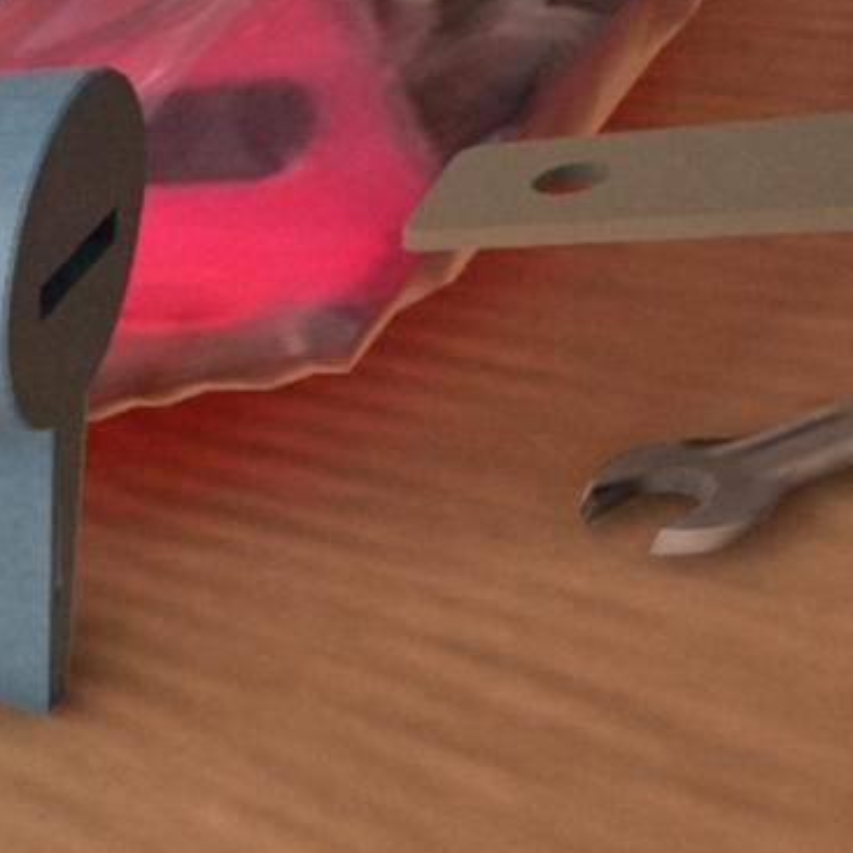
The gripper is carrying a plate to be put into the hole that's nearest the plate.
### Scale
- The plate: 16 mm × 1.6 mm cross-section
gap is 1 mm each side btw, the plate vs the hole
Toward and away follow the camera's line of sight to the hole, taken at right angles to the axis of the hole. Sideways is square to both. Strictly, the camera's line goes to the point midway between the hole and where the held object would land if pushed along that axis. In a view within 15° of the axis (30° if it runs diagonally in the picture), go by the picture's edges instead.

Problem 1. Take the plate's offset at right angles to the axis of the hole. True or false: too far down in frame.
False

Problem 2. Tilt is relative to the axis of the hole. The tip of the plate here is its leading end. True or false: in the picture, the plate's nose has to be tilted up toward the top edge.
True

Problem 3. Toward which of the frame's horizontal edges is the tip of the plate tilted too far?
Toward the bottom edge

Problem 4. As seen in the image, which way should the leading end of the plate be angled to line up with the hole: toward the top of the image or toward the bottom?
top
